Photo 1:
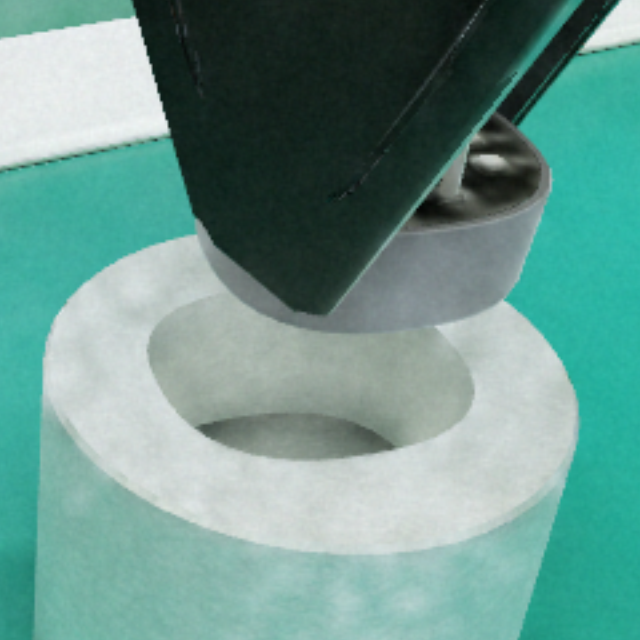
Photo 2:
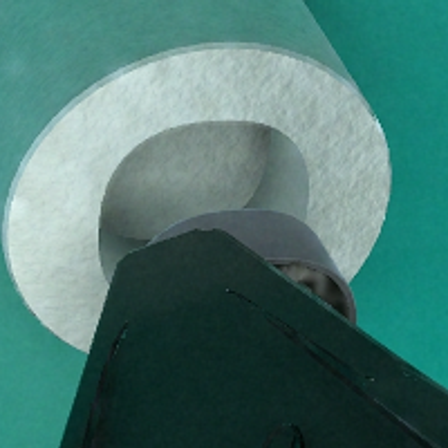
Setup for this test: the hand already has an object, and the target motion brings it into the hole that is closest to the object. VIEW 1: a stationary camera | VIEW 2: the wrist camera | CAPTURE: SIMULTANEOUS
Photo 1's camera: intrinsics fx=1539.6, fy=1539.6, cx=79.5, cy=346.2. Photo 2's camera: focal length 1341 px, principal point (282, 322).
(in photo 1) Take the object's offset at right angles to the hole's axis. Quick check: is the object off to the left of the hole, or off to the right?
It's off to the right.
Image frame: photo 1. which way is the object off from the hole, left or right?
right
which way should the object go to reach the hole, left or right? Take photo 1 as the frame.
left
